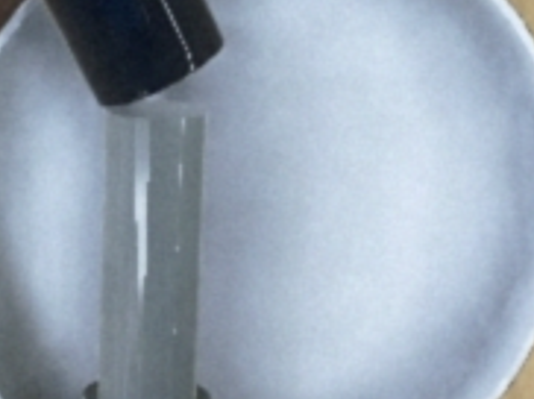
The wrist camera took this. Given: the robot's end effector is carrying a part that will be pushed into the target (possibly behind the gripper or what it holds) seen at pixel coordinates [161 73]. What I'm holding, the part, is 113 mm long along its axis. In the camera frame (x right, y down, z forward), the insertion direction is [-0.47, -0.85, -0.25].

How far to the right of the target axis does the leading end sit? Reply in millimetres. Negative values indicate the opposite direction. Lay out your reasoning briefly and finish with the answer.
Leading end at (155, 109), target at (161, 73)
Gap along the axis ≈ 2.6 mm
Pushed straight in, it lands at (142, 83)
Its miss has a component of 21.3 px to the left
Scale that way ≈ 11.53 px/mm
Offset = 21.3 / 11.53 = 1.8 mm
Final answer: -1.8
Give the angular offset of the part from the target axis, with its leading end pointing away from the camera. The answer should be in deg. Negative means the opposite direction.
2
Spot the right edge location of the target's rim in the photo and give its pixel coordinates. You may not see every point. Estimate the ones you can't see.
(215, 46)
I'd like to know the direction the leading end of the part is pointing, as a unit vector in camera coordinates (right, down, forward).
[0.01, -0.97, -0.25]
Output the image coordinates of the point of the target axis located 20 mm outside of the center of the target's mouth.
(259, 267)
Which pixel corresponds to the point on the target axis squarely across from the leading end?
(174, 99)
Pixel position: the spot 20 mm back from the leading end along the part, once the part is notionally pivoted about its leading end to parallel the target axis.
(253, 300)
